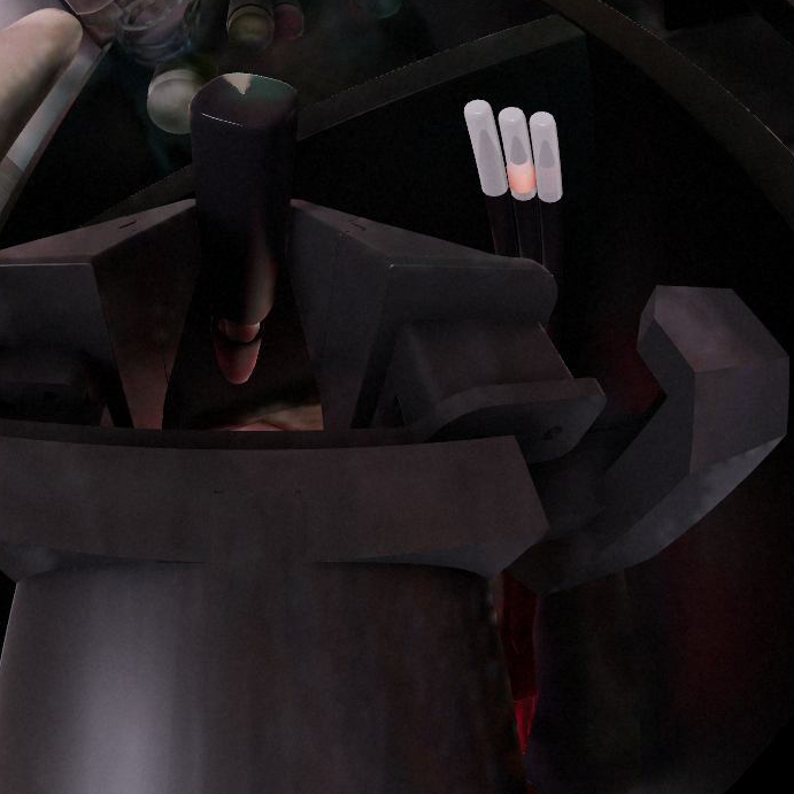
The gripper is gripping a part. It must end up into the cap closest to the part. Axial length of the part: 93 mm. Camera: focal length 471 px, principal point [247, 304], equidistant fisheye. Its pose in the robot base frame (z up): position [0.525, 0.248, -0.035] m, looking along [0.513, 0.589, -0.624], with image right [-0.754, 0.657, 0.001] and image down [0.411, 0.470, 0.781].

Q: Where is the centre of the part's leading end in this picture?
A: [242, 329]

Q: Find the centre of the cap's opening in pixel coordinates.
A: [237, 324]

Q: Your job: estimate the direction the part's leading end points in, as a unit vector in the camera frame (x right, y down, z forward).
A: [-0.01, 0.55, 0.84]

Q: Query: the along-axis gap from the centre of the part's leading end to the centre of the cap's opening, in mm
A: 1 mm

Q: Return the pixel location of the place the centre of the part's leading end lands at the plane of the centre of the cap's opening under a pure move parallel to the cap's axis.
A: [242, 331]

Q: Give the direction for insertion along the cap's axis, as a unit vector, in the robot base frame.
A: [0.67, 0.74, 0.00]

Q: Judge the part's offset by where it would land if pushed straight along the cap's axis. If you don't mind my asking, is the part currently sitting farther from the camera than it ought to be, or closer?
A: closer

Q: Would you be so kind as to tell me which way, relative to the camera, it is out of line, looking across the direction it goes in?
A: Toward the camera

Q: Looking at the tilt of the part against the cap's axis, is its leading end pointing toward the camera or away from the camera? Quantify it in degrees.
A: Away, 6 deg

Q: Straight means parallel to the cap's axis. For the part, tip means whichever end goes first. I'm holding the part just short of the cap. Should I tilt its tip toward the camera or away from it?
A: Toward the camera.

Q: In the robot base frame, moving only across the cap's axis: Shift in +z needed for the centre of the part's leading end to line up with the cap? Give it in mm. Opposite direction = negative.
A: -3

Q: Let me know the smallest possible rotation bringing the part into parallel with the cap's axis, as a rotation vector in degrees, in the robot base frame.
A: [4, -4, -1]

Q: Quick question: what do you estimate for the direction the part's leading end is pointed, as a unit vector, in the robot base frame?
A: [0.66, 0.75, -0.10]

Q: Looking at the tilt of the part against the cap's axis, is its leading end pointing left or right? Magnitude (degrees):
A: Right, 1 deg
